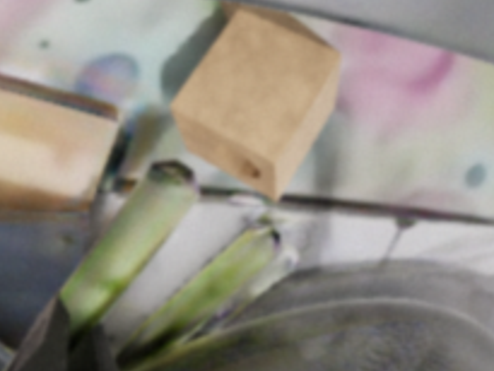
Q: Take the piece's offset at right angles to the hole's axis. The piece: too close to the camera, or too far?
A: Too close

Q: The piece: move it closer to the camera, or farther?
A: Farther

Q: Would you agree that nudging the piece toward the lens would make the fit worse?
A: Yes

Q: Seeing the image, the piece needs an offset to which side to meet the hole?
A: The right

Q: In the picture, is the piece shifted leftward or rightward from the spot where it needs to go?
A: It's shifted leftward.

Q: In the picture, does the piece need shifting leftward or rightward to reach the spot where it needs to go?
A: It needs shifting rightward.

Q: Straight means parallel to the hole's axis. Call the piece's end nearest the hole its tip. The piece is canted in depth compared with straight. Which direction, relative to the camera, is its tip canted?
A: Toward the camera

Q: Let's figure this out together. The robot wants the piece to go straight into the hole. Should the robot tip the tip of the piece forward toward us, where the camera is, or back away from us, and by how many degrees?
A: Back away from us, 15 degrees.

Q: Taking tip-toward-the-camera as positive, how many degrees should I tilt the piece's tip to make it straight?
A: -15 degrees
